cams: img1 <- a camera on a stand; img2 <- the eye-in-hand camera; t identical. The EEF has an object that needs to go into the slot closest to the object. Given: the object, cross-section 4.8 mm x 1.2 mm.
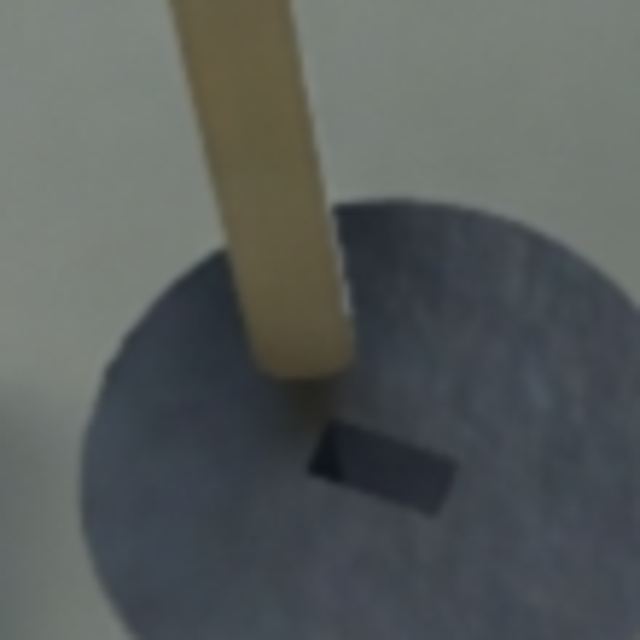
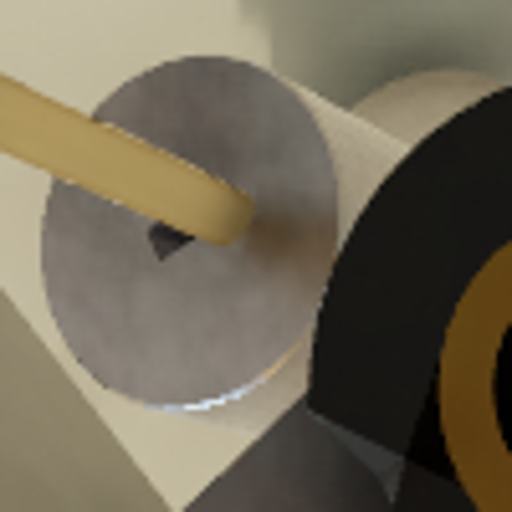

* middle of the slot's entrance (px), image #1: [382, 467]
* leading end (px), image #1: [308, 367]
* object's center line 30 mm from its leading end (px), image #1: [240, 44]
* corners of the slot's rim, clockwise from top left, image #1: [329, 417], [461, 462], [437, 518], [304, 472]
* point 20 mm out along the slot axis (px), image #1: [360, 286]
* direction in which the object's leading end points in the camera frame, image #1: [0.25, 0.42, 0.87]
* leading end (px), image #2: [242, 224]
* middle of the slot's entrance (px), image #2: [183, 225]
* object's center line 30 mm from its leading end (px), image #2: [46, 133]
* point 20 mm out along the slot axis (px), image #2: [47, 169]
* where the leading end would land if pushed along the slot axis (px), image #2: [247, 226]
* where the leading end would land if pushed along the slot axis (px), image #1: [309, 375]

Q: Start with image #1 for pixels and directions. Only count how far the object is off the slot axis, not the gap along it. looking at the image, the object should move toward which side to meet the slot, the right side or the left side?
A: the right side

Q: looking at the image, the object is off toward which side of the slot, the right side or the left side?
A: the left side

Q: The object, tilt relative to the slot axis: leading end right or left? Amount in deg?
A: right, 1 degree

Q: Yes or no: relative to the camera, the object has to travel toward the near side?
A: Yes

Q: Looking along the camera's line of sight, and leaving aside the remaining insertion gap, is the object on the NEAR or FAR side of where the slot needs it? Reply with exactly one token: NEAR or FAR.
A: FAR

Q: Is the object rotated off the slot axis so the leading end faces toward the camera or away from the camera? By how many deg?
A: toward, 2 degrees

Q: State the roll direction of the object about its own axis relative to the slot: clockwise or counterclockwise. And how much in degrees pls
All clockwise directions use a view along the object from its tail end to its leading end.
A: counterclockwise, 25 degrees

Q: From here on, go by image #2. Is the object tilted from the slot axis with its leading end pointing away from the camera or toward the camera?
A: away
